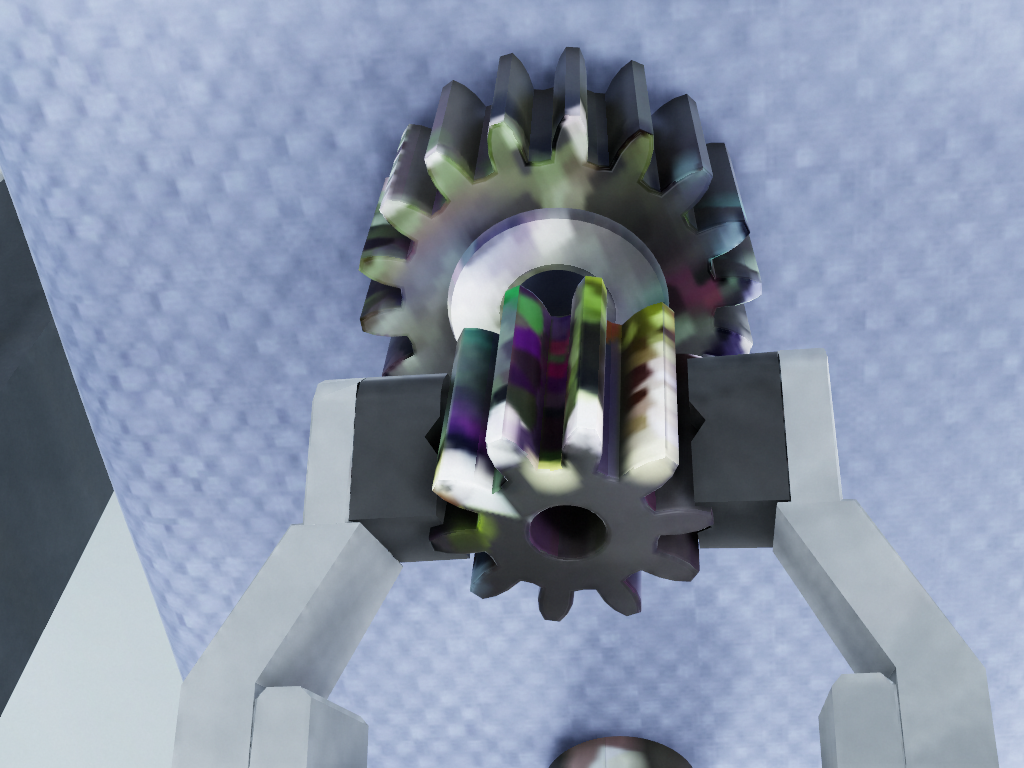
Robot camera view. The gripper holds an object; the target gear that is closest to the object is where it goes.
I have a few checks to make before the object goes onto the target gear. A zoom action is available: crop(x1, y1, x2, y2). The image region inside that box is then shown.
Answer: crop(380, 140, 870, 630)
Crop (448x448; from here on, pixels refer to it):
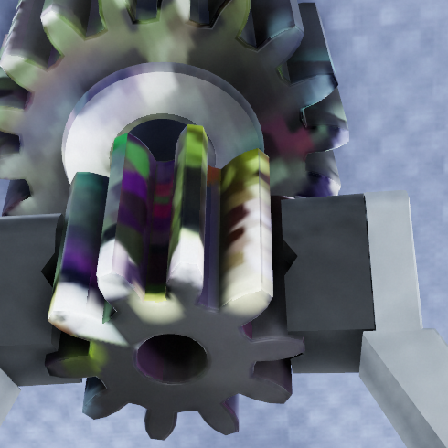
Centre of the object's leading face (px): (180, 215)
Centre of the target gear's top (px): (162, 160)
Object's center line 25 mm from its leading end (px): (171, 359)
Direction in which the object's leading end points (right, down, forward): [0.08, -0.66, 0.75]
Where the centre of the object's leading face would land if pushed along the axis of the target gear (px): (180, 181)
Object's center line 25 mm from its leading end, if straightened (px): (180, 337)
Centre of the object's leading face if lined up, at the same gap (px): (161, 194)
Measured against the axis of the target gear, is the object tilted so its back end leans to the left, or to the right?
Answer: Left
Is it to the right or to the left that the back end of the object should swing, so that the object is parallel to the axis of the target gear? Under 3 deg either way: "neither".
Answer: neither
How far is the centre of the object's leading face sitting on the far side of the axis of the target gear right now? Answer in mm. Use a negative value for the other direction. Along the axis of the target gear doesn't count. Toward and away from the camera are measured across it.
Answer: 3.2
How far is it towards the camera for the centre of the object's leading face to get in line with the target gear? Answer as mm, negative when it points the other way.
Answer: 3.2
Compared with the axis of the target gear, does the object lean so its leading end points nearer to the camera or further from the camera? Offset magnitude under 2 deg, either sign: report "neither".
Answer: Nearer
